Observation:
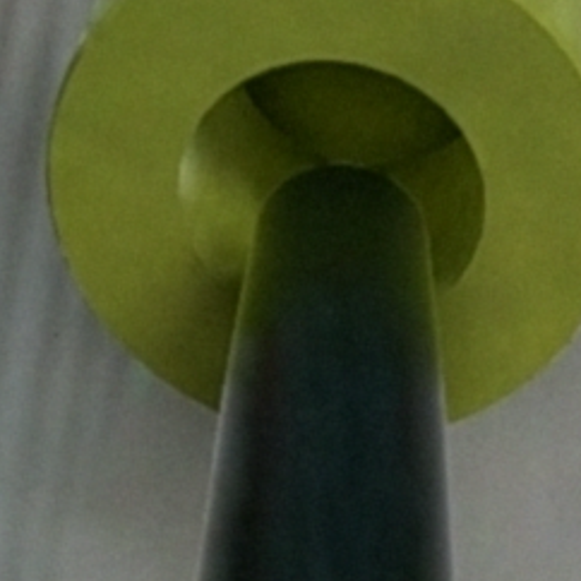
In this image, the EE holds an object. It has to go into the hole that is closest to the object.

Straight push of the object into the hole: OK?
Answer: No. Swing the object's back end 5 deg to the left and 3 deg nearer to the camera, pivoting on its leading end. Then guide it straight in.
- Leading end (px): (341, 216)
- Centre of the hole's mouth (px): (331, 200)
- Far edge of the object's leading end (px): (325, 284)
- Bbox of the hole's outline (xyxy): [179, 60, 484, 332]
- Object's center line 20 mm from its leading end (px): (330, 478)
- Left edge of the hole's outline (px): (180, 166)
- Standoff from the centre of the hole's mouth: 0.4 mm
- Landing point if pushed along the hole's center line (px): (342, 211)
